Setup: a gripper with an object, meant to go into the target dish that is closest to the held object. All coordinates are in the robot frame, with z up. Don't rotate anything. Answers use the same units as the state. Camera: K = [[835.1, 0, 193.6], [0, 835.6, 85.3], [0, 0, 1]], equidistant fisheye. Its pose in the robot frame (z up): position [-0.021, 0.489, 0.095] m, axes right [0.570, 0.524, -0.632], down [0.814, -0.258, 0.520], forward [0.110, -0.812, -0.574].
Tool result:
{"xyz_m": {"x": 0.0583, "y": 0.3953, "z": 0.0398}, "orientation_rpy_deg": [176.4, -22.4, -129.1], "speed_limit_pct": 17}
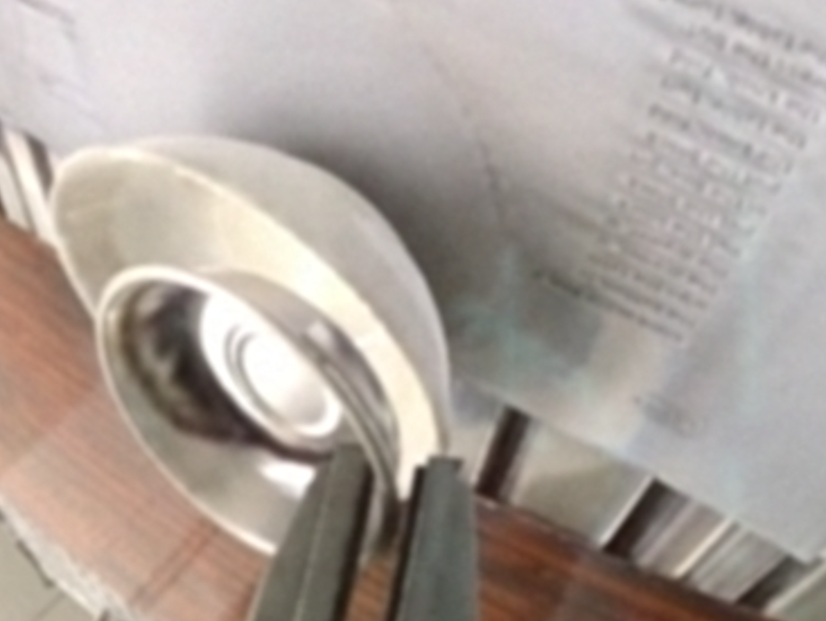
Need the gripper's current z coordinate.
0.0398 m
